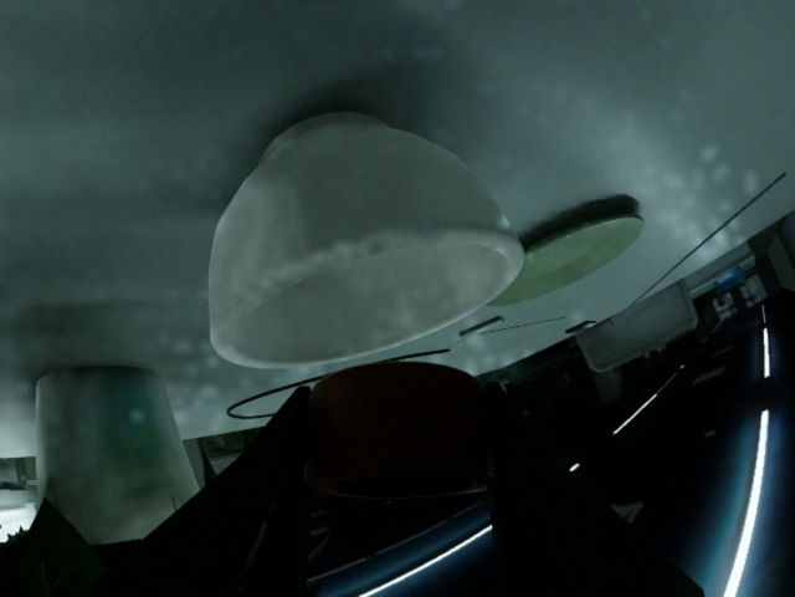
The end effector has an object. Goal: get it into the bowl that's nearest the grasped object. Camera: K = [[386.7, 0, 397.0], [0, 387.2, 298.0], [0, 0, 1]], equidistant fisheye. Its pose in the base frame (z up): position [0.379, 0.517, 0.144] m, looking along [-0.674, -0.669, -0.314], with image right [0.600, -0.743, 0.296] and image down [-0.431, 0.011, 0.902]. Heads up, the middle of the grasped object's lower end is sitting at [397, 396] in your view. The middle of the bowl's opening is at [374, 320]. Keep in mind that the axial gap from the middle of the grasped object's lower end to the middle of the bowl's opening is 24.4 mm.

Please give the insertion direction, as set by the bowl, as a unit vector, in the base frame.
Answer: [0.00, 0.00, -1.00]
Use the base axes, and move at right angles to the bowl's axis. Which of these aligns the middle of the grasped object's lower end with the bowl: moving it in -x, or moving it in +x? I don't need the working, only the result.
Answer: -x
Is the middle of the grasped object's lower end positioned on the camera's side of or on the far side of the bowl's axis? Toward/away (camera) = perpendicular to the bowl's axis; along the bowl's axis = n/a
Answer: Camera's side
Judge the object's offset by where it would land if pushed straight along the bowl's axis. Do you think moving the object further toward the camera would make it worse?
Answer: Yes
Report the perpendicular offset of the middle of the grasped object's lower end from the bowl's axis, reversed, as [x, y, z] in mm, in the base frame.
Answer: [-3.0, -3.0, 0.0]
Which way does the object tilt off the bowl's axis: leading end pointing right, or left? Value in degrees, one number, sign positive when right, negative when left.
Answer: 15
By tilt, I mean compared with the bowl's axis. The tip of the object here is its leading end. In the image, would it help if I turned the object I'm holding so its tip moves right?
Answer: No
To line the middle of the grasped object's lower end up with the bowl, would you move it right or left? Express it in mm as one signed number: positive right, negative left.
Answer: 0.3
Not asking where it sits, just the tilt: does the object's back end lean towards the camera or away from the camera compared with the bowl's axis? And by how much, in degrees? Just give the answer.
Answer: Towards, 18°
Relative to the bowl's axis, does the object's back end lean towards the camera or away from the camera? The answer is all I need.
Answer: Towards
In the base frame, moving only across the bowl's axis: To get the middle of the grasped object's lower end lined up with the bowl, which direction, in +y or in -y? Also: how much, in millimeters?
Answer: -y, 3.0 mm
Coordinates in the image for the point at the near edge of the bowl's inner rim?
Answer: [357, 261]
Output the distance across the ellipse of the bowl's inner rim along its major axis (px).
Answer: 289 px
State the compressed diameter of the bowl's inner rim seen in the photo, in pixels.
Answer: 90 px
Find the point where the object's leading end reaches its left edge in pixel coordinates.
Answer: [314, 400]
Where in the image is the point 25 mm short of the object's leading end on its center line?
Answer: [399, 485]
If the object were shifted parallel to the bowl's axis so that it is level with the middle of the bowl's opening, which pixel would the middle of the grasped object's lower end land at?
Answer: [372, 316]
